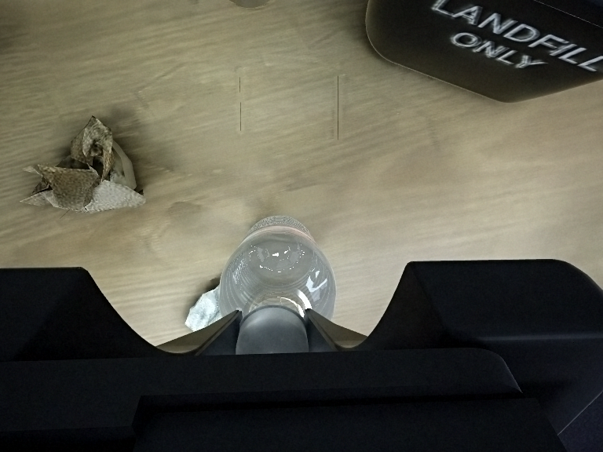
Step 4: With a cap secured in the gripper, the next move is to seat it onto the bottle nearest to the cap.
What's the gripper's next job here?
Swing the cap's rear end 3 degrees toward the viewer, pivoting on its leading end. Shift the cap 2 mm toward the viewer. Then guide it straight on.
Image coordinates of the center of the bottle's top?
[277, 327]
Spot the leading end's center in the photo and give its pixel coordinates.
[273, 338]
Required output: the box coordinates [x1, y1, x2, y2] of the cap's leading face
[235, 303, 309, 372]
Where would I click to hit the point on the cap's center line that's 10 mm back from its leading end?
[272, 351]
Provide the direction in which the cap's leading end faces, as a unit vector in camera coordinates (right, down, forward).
[-0.06, -0.16, 0.99]
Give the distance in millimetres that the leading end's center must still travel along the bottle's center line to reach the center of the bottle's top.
5 mm
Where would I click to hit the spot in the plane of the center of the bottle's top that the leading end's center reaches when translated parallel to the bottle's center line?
[273, 333]
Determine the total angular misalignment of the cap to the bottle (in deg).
3
